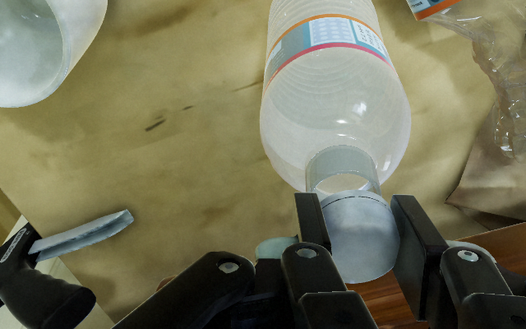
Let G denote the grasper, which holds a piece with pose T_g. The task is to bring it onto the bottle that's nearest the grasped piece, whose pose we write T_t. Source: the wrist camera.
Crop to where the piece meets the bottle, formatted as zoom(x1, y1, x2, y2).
zoom(250, 100, 440, 290)
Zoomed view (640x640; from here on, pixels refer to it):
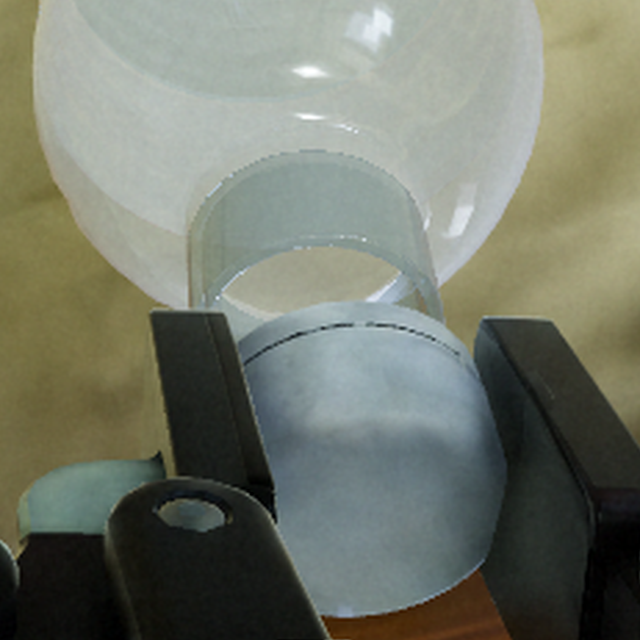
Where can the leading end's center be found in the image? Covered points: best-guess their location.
[337, 407]
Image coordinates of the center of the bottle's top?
[317, 337]
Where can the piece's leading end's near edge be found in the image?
[324, 298]
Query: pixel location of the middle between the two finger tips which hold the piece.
[340, 400]
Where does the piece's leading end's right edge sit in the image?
[479, 384]
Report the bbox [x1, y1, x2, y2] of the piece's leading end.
[197, 298, 478, 506]
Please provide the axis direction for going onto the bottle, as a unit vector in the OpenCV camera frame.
[0.04, -0.57, 0.82]
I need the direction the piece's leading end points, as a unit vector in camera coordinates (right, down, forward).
[-0.03, -0.58, 0.81]
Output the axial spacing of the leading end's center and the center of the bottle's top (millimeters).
16.1 mm
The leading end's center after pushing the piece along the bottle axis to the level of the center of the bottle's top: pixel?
[323, 303]
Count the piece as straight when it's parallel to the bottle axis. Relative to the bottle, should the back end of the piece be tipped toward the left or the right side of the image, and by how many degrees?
Toward the left side, 4 degrees
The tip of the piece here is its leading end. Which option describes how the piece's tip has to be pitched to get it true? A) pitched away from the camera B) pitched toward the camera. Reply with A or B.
A
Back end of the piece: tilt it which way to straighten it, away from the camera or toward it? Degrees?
Toward the camera, 2°
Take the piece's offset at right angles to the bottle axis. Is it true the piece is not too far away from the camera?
Yes
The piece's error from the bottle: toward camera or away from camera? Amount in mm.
Toward camera, 4.3 mm.
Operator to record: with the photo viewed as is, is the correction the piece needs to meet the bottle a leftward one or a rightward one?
Leftward
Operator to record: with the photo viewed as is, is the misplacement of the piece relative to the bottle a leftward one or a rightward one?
Rightward
